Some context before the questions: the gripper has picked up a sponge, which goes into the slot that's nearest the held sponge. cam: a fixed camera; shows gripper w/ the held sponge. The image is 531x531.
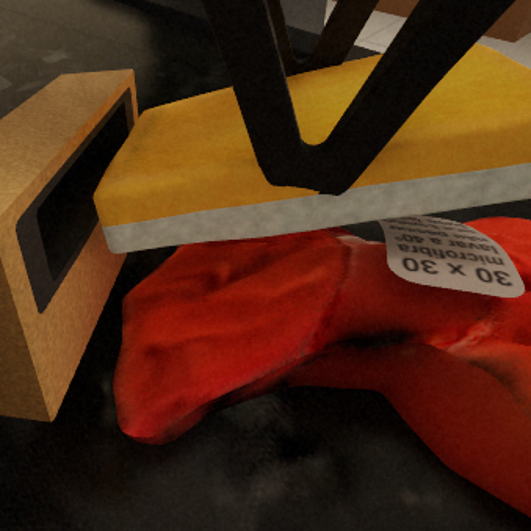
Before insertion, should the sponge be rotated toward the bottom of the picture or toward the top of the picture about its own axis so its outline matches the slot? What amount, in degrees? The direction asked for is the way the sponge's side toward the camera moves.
Down, 1°

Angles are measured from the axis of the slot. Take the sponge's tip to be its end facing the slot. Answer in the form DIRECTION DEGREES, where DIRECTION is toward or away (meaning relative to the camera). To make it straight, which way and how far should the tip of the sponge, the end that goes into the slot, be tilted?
toward 2

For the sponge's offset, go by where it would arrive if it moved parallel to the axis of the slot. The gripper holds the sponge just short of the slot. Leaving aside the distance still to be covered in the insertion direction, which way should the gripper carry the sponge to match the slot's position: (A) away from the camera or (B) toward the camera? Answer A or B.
B

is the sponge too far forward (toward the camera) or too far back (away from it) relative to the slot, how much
too far back, 23.2 mm

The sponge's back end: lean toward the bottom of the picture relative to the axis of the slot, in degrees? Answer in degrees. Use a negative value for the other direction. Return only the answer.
-10

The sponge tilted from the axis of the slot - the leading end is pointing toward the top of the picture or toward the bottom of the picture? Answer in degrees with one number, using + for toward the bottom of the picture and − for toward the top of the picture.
10

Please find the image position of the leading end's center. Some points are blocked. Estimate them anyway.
(127, 172)

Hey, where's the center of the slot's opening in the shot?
(95, 177)

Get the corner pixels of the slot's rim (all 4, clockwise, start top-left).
(124, 100), (131, 157), (53, 287), (34, 209)

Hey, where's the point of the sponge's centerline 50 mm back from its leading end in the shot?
(286, 140)

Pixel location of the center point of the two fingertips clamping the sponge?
(296, 147)

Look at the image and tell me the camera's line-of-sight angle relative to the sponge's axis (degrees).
73°

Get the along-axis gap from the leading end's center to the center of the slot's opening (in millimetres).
3.1 mm

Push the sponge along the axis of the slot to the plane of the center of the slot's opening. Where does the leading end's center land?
(117, 172)
